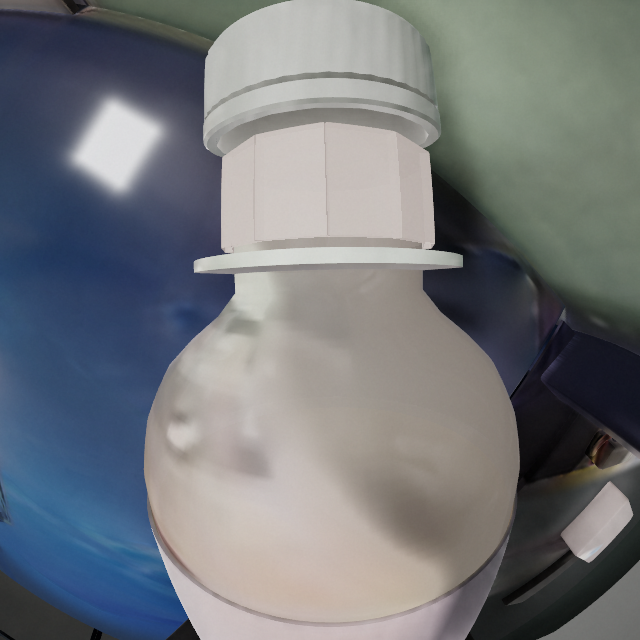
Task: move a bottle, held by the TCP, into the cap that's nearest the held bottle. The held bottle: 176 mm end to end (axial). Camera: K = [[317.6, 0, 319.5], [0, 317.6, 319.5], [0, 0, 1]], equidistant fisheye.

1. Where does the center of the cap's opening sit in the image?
(323, 141)

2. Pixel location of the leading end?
(326, 168)

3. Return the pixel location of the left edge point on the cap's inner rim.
(222, 152)

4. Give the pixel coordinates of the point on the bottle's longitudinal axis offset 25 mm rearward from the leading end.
(329, 323)

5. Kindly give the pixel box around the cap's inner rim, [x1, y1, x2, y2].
[219, 107, 428, 161]

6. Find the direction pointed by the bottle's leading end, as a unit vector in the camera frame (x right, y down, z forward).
[-0.02, -0.99, -0.14]

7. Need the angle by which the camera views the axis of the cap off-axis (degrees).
76

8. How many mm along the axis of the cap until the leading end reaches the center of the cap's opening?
5.0 mm

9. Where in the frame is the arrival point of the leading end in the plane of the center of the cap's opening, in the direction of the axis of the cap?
(324, 139)

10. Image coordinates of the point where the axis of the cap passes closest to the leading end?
(324, 170)

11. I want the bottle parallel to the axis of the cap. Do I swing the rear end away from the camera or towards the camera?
Away

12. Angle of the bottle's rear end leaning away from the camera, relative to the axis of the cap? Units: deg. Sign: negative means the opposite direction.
-10

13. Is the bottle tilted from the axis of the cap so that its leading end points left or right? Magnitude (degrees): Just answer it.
1° right

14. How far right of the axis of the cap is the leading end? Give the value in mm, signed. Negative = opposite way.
0.2

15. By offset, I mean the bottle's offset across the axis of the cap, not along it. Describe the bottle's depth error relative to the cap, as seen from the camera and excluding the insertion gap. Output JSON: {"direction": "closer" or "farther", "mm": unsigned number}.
{"direction": "closer", "mm": 2.0}

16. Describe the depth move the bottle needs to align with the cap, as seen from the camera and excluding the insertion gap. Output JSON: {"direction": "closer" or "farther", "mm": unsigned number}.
{"direction": "farther", "mm": 2.0}
